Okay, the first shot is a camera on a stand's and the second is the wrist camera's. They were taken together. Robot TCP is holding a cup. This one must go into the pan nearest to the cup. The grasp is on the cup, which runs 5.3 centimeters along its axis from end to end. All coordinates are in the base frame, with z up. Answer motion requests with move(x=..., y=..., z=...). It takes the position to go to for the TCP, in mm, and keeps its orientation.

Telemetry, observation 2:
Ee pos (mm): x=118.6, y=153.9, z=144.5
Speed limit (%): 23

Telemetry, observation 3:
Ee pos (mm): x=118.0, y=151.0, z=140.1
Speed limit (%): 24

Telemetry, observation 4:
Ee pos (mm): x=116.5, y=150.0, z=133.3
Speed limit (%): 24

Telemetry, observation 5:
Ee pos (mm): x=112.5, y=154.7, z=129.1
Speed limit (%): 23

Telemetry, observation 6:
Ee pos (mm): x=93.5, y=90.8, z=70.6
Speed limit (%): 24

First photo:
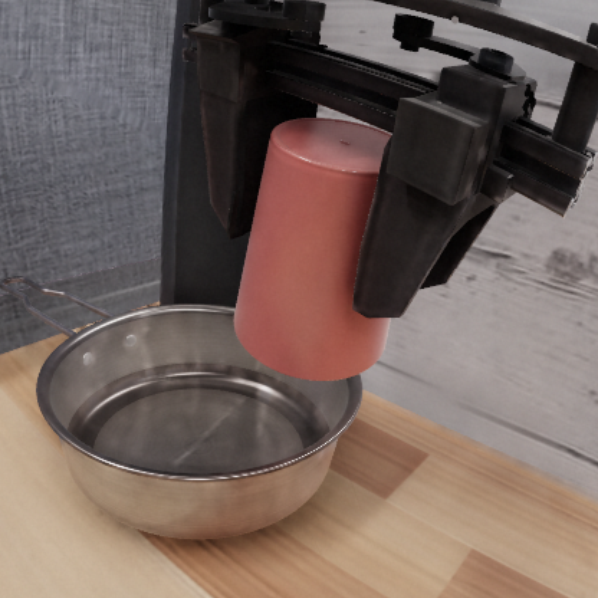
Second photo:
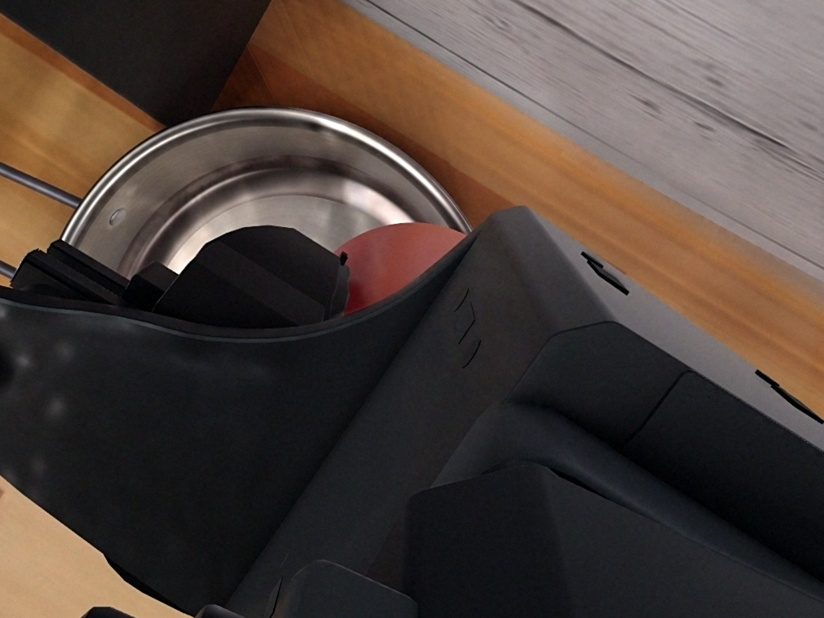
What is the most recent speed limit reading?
24%
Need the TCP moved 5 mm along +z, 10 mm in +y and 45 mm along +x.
move(x=138.5, y=100.8, z=75.6)
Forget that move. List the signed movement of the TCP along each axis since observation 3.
x=-24.5, y=-60.2, z=-69.5
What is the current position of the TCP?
x=93.5, y=90.8, z=70.6
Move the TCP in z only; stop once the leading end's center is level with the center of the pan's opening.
move(x=93.5, y=90.8, z=51.0)
